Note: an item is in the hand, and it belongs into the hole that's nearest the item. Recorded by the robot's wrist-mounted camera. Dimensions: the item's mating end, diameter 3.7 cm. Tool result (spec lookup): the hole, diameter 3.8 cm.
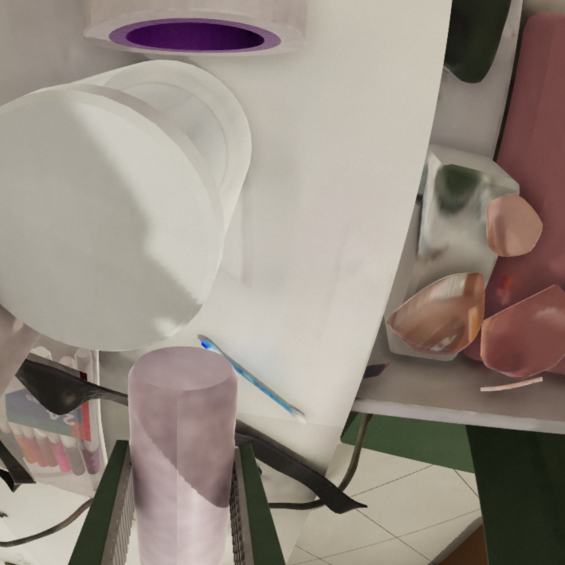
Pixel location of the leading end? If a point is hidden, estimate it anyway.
[183, 366]

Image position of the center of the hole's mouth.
[194, 38]

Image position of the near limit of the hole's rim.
[195, 22]

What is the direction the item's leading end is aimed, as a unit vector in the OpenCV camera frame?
[0.04, -0.91, -0.42]

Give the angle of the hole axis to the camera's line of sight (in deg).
78

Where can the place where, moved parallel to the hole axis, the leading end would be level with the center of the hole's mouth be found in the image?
[192, 35]

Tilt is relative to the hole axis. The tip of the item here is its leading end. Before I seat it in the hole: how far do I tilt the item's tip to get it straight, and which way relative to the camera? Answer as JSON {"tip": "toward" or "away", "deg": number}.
{"tip": "toward", "deg": 4}

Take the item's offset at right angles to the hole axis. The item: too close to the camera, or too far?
Too close

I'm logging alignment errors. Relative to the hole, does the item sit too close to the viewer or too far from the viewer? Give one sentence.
It sits too close to the viewer.
